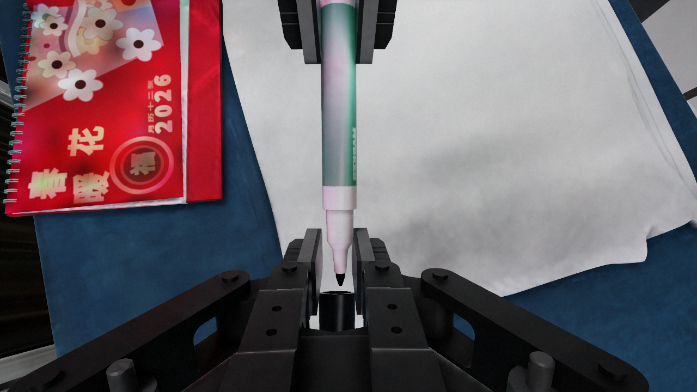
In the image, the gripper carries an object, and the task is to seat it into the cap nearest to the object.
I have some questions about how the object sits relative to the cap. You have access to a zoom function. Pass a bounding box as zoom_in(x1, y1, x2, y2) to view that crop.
zoom_in(310, 200, 410, 300)
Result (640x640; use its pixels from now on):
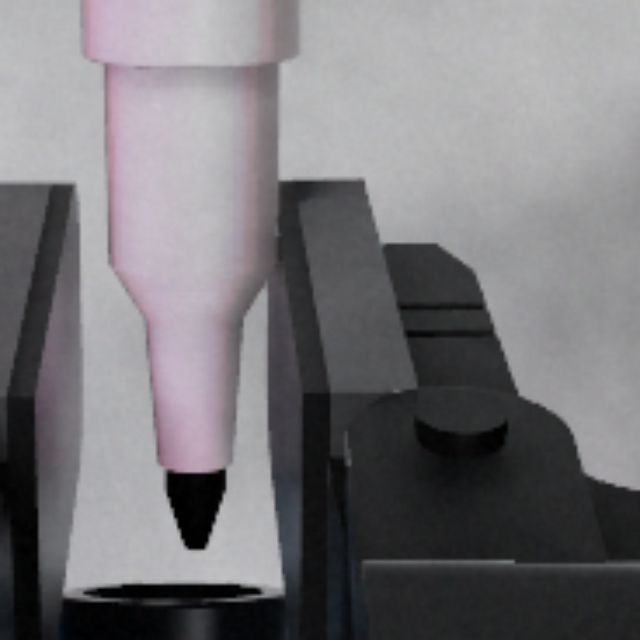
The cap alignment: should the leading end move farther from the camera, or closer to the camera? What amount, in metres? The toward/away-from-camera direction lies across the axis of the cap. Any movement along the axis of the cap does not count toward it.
Hard to tell from this view: somewhere between 0.0030 m closer and 0.0080 m farther. A closer look or another angle would help.
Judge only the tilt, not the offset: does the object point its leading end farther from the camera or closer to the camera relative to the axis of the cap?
farther
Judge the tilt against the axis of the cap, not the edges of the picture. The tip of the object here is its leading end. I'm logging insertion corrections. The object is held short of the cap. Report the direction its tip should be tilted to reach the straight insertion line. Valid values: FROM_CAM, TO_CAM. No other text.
TO_CAM
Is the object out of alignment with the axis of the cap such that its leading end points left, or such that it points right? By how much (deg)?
right, 0.5 degrees
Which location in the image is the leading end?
(196, 546)
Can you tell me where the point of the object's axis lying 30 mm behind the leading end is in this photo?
(192, 115)
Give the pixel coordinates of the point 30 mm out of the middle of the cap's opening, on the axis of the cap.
(174, 154)
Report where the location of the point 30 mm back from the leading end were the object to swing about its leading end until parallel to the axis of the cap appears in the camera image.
(195, 113)
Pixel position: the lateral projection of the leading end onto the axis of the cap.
(173, 547)
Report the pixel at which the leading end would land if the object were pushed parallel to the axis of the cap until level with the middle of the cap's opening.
(196, 591)
